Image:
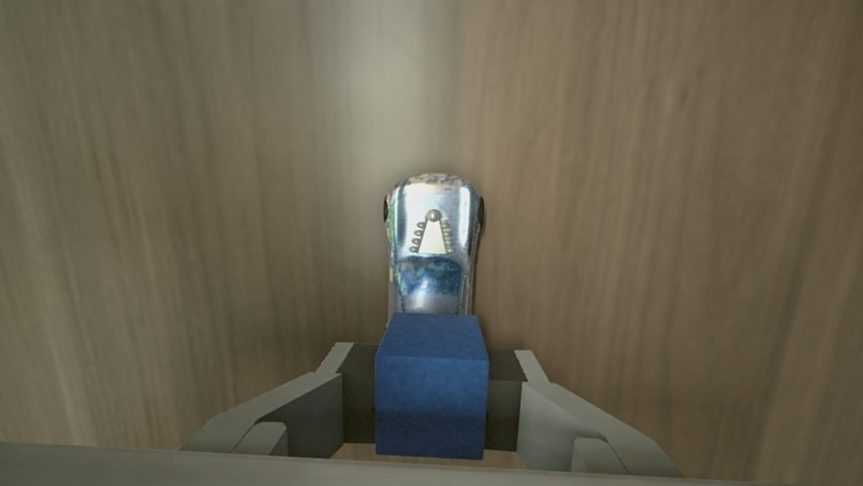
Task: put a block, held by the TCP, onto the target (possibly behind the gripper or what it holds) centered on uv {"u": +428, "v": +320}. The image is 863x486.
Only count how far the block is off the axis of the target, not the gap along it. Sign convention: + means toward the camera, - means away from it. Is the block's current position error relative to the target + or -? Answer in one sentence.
The error is -.
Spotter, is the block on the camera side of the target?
No
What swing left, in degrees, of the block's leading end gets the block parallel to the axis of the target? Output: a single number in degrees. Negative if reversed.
0
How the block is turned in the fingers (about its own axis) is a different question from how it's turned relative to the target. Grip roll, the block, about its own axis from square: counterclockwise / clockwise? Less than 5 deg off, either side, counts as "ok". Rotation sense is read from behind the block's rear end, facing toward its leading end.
ok
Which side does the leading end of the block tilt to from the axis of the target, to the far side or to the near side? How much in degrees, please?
Far side, 2 deg
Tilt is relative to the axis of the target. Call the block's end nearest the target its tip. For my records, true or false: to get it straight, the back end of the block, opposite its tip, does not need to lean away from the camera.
False
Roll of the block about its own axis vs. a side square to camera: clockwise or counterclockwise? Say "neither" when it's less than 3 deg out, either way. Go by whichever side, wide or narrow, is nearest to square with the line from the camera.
neither
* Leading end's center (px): (433, 352)
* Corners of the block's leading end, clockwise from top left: (392, 311), (477, 314), (472, 391), (392, 387)
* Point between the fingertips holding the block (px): (432, 367)
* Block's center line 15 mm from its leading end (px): (431, 383)
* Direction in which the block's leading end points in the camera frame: [0.03, -0.17, 0.98]
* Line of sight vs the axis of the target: 26 deg
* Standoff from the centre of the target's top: 8 mm
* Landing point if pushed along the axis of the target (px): (434, 338)
